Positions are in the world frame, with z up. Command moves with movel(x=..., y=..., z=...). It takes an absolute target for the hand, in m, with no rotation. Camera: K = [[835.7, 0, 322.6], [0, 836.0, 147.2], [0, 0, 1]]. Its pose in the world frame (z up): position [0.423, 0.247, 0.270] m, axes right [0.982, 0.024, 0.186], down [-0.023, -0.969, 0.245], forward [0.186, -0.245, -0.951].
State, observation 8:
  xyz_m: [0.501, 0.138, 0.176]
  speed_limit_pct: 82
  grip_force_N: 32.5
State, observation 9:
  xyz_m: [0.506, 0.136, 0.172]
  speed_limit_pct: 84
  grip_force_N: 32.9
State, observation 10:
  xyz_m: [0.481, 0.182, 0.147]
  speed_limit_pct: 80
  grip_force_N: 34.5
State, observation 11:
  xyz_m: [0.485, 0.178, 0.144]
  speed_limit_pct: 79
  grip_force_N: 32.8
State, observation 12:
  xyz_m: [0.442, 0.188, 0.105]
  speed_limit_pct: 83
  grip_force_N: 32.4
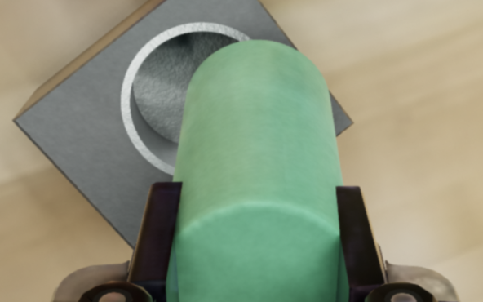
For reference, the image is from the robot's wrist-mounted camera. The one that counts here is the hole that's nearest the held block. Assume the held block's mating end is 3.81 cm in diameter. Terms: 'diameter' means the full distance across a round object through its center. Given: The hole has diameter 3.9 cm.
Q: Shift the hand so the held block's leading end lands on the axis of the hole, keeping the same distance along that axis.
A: movel(x=0.428, y=0.187, z=0.105)

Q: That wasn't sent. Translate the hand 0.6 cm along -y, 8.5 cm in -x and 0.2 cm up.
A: movel(x=0.357, y=0.182, z=0.107)
